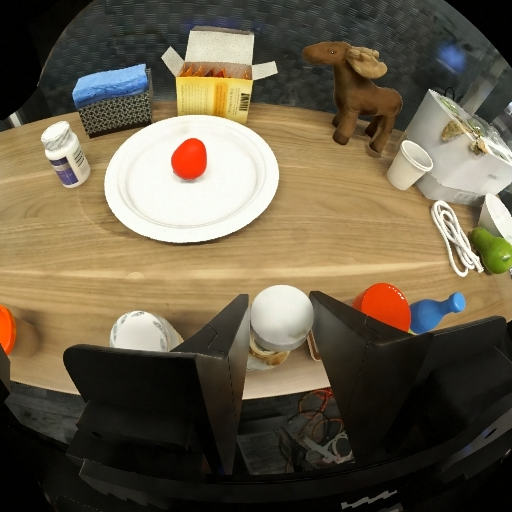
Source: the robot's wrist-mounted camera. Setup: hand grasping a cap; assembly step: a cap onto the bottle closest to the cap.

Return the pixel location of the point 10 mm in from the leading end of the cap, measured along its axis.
(281, 314)
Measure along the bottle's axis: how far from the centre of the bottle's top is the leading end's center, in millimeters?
Unclear from nearly end-on: about 31 to 48 mm. A look from the side would settle it.
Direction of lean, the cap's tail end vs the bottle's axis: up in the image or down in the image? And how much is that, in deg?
9 deg up
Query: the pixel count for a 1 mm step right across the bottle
1.7
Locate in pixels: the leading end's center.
(280, 322)
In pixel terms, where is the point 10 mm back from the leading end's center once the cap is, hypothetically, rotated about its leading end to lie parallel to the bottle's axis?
(286, 317)
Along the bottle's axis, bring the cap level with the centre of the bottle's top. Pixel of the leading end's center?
(263, 335)
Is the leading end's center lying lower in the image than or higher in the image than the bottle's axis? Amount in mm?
0.1 mm higher
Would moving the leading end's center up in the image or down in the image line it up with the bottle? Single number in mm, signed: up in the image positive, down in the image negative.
-0.1
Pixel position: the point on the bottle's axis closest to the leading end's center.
(288, 322)
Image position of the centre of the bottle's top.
(269, 335)
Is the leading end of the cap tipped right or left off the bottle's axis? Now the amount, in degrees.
10 deg right
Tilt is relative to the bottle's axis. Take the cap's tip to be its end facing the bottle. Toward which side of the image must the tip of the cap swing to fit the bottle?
Left
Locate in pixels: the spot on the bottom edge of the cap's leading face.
(281, 352)
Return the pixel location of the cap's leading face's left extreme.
(248, 323)
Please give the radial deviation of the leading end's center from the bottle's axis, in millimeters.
3.6
